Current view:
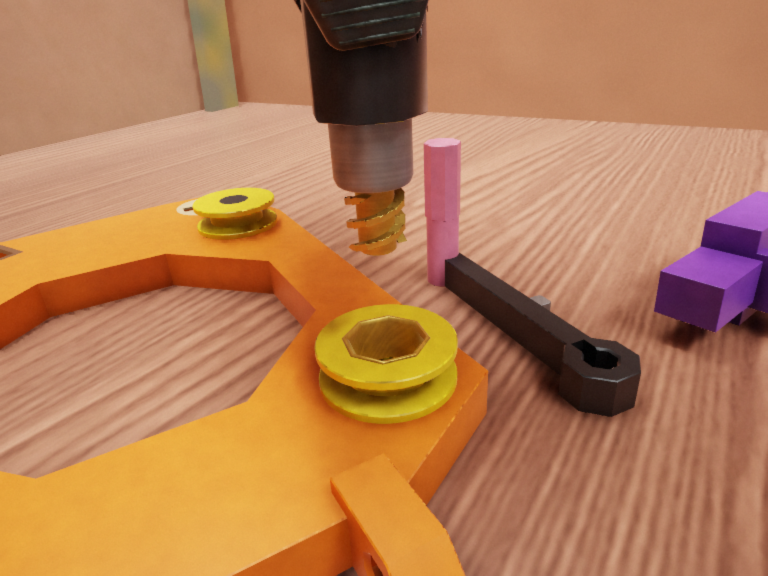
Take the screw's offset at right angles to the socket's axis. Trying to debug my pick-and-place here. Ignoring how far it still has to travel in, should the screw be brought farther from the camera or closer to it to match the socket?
Farther

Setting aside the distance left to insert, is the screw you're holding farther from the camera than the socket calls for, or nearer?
Nearer
